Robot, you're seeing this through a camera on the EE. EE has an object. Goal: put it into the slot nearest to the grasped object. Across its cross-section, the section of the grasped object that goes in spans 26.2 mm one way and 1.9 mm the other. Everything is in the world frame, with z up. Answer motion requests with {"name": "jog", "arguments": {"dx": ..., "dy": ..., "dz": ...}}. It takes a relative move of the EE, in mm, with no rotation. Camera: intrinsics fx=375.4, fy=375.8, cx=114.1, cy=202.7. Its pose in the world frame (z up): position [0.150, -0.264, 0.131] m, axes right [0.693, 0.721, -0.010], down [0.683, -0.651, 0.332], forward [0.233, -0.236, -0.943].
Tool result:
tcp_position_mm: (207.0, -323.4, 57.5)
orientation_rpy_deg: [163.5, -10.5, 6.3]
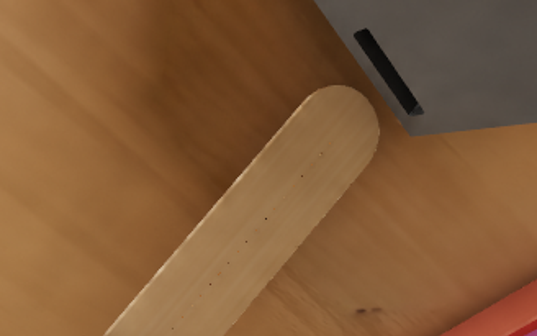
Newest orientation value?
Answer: [163.5, -10.5, 6.3]
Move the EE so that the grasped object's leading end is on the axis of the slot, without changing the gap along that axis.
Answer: {"name": "jog", "arguments": {"dx": -3.6, "dy": 2.6, "dz": 6.2}}
